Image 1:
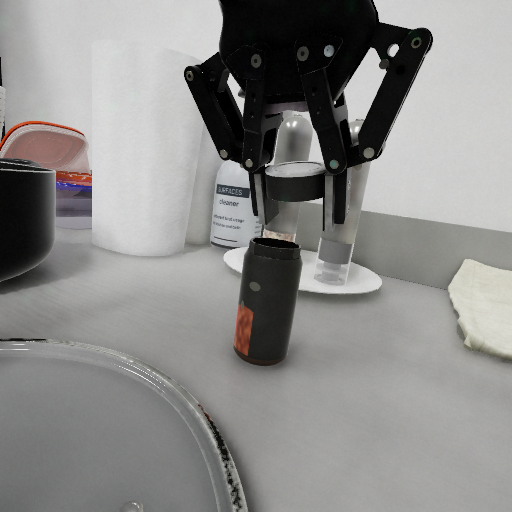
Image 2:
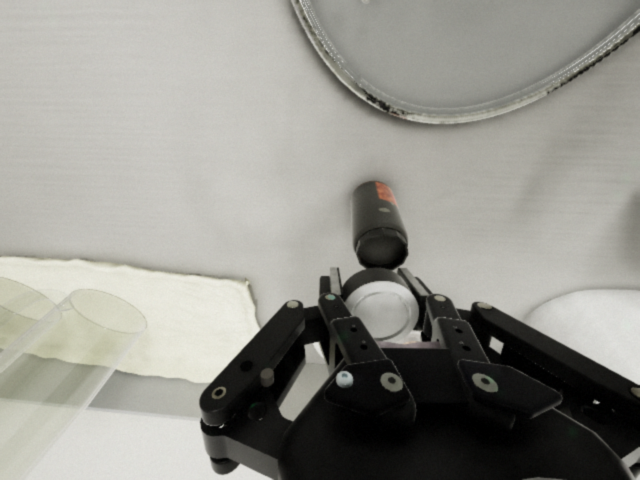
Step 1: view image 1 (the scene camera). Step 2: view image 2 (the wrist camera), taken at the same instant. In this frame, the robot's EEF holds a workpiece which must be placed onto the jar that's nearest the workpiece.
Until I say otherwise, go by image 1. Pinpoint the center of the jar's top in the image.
(275, 242)
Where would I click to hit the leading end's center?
(298, 192)
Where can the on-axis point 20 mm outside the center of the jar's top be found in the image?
(279, 213)
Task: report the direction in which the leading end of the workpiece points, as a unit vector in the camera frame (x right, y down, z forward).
[0.08, 0.89, 0.44]
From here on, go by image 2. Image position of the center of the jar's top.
(382, 254)
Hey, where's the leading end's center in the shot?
(373, 298)
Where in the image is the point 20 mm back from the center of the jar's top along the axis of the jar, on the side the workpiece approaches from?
(386, 275)
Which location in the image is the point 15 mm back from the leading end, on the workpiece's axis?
(379, 314)
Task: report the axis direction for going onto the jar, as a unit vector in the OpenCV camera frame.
[0.08, -0.60, 0.79]
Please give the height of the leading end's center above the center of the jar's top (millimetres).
35 mm
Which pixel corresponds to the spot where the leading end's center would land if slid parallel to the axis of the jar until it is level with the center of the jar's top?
(368, 259)
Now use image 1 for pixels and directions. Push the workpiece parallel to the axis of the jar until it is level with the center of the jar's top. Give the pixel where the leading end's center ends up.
(289, 244)
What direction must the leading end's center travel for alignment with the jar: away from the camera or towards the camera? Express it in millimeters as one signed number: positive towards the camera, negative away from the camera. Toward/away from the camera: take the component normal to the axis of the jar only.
2
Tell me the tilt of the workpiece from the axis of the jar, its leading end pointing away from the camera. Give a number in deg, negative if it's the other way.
14
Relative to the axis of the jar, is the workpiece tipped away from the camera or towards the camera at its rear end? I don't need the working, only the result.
Towards
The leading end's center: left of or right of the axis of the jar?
Right
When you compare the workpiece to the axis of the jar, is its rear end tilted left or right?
Left
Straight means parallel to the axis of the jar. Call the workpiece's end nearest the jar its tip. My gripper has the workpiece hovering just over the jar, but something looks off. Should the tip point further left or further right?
Further left.
